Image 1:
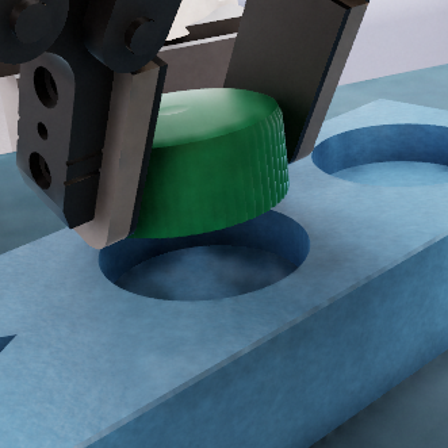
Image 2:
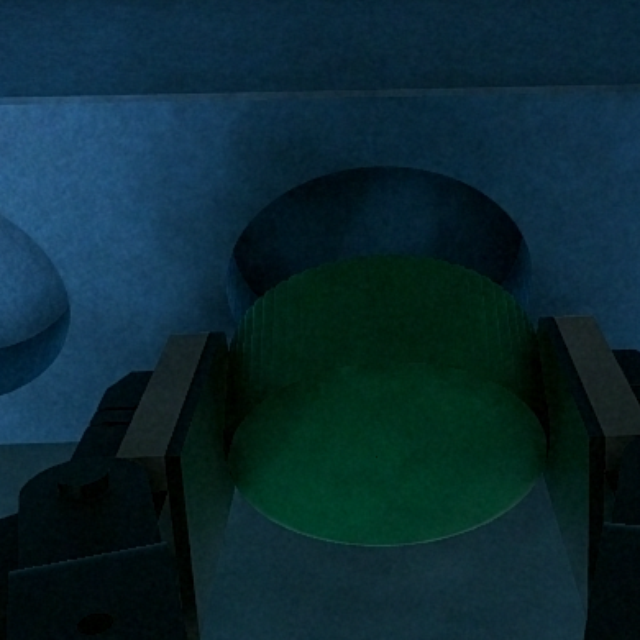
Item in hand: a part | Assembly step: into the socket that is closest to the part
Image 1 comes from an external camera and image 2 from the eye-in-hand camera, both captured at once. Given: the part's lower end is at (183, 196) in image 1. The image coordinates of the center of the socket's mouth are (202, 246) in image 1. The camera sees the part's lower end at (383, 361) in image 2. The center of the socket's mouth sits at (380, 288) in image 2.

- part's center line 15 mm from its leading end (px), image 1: (173, 124)
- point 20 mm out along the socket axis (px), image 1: (193, 153)
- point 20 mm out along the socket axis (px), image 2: (386, 395)
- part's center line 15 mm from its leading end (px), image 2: (387, 453)
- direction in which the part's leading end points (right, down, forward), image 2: [-0.04, -0.71, 0.70]
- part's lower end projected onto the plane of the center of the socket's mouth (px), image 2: (380, 310)
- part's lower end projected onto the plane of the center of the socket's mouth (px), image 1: (188, 240)
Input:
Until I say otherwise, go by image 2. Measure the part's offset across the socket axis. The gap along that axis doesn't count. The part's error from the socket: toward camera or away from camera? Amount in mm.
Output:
Away from camera, 4 mm.
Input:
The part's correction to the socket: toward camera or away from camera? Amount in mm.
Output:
Toward camera, 4 mm.
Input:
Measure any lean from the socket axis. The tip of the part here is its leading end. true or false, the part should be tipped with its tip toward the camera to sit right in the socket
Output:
false
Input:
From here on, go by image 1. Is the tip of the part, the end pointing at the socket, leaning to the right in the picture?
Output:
Yes
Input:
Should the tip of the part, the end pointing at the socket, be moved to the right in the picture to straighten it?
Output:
No
